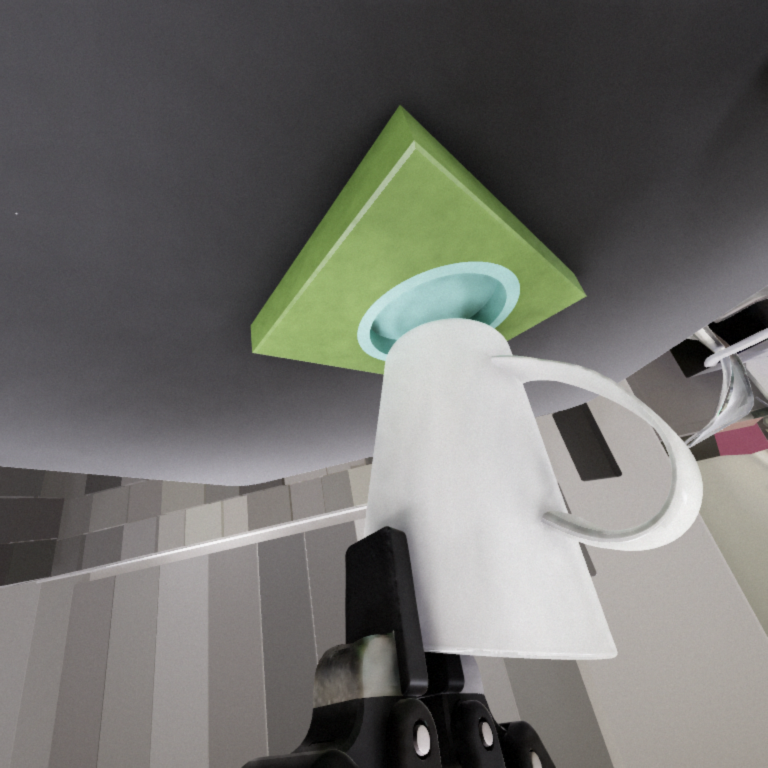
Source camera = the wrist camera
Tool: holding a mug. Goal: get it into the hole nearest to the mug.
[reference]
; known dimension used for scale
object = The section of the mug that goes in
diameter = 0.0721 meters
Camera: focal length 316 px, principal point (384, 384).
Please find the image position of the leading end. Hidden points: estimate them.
(445, 362)
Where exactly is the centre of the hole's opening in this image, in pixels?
(436, 323)
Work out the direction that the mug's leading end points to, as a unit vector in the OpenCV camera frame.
[0.04, -0.80, 0.60]
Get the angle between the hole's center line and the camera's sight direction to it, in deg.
60 degrees
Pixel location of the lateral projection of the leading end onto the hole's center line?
(446, 351)
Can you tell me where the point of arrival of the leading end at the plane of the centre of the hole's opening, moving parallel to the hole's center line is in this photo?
(436, 335)
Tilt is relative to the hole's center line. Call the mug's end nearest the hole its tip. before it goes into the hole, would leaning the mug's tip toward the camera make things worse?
no
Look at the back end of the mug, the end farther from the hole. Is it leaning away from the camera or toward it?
Toward it
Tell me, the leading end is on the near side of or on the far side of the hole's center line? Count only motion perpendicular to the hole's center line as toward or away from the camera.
Far side
